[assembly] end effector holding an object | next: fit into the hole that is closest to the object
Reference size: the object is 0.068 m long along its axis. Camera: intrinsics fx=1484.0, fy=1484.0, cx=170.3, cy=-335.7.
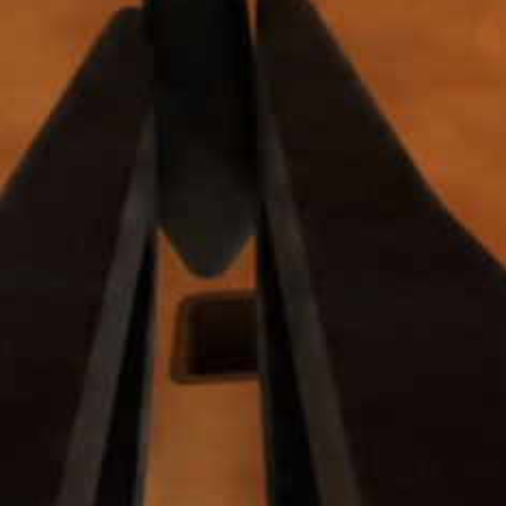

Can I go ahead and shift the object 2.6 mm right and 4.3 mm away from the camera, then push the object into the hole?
No. Tilt the object's tail end 3° right, pivoting on its leading end. Then make that move, and guide it straight in.
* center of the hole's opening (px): (239,334)
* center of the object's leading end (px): (213,260)
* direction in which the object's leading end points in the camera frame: [0.05, 0.84, 0.54]
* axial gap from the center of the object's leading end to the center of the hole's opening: 16.2 mm
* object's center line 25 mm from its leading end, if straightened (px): (222,42)
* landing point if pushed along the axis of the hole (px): (208,377)
